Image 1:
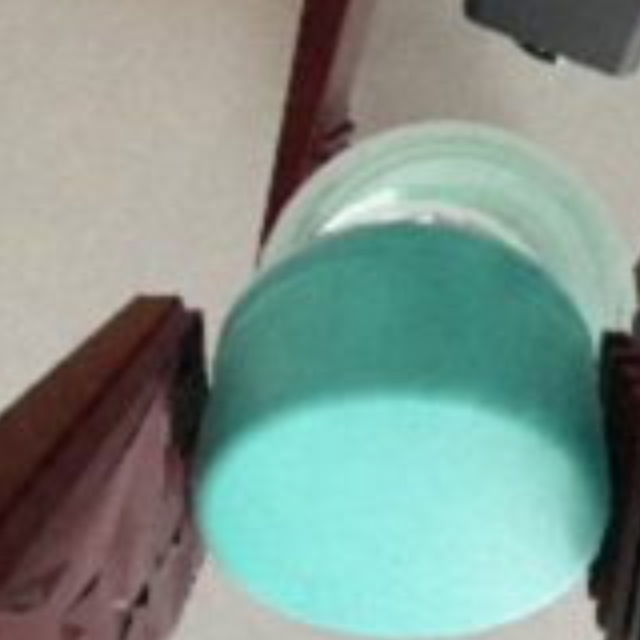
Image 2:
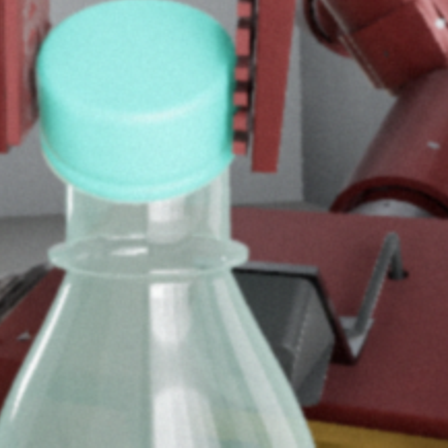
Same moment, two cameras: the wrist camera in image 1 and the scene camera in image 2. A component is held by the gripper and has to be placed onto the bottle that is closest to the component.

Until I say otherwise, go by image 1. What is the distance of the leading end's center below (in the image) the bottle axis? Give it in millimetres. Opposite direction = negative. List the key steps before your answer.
Leading end at [403, 382], bottle at [425, 342]
Gap along the axis ≈ 19.6 mm
Pushed straight on, it lands at [417, 363]
Its miss has a component of 20.8 px down in the image
Scale that way ≈ 9.15 px/mm
Offset = 20.8 / 9.15 = 2.3 mm
Answer: 2.3

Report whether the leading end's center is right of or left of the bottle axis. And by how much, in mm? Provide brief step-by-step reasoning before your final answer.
Leading end at [403, 382], bottle at [425, 342]
Gap along the axis ≈ 19.6 mm
Pushed straight on, it lands at [417, 363]
Its miss has a component of 7.3 px left
Scale that way ≈ 9.11 px/mm
Offset = 7.3 / 9.11 = 0.8 mm
Answer: 0.8 mm left

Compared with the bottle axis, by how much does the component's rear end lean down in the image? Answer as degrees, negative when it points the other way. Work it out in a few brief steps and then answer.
Leading end at [403, 382]
10 mm back along its center line: [400, 466]
If it were straight, that would be at [393, 396]
The difference has a component of 74.4 px down in the image
At about 12.38 px/mm, that's 74.4 / 12.38 = 6.0 mm
Its rear end leans asin(6.0 / 10) = 37° that way, so its leading end points up in the image
Answer: 37

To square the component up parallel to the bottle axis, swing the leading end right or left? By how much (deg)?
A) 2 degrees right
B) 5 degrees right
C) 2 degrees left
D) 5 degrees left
A
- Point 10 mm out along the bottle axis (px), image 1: [419, 349]
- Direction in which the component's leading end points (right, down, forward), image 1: [0.05, -0.75, 0.66]
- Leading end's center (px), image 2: [140, 132]
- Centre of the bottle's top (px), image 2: [148, 247]
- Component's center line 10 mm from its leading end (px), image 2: [137, 86]
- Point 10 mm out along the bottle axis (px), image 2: [147, 188]
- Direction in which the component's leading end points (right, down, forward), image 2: [0.05, 0.80, 0.60]
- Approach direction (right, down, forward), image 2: [0.02, 1.00, 0.00]
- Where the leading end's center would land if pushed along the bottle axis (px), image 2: [142, 249]
